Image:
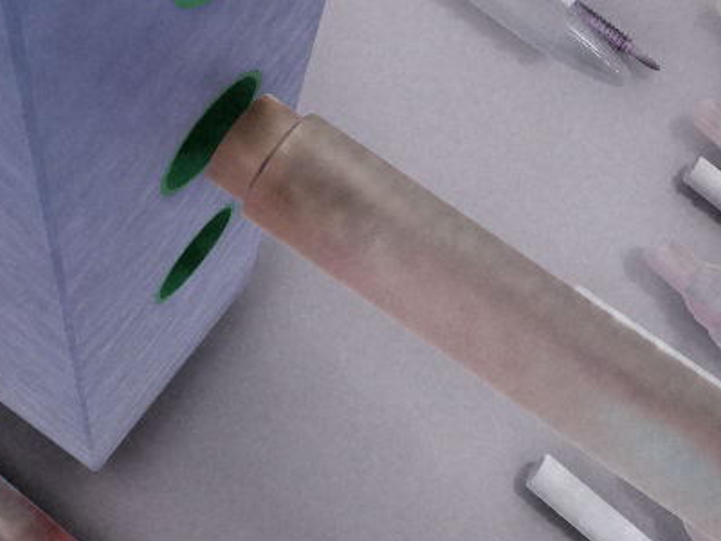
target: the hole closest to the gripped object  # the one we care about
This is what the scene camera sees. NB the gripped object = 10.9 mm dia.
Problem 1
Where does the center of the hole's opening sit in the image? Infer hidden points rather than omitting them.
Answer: (213, 132)

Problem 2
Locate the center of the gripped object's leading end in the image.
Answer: (238, 136)

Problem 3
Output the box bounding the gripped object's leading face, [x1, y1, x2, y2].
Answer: [204, 93, 269, 178]

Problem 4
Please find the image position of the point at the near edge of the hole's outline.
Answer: (197, 122)

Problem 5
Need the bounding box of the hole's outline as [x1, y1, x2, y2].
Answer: [166, 76, 256, 189]

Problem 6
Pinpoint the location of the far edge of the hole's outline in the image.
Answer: (226, 141)

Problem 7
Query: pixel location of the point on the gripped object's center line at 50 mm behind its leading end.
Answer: (708, 457)

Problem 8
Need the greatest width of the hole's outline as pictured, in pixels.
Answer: 141 px

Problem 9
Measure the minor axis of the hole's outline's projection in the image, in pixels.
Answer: 34 px

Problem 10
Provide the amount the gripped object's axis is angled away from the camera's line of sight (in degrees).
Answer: 78°

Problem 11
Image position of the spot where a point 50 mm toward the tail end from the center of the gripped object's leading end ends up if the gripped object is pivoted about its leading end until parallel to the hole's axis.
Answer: (708, 466)

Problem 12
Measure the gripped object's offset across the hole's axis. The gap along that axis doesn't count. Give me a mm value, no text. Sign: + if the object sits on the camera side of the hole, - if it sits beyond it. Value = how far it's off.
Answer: 2.7

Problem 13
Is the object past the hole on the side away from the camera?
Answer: No

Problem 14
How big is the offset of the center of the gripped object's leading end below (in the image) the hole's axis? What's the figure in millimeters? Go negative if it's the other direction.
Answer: -1.0

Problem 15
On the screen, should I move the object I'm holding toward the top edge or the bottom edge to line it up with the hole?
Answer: bottom
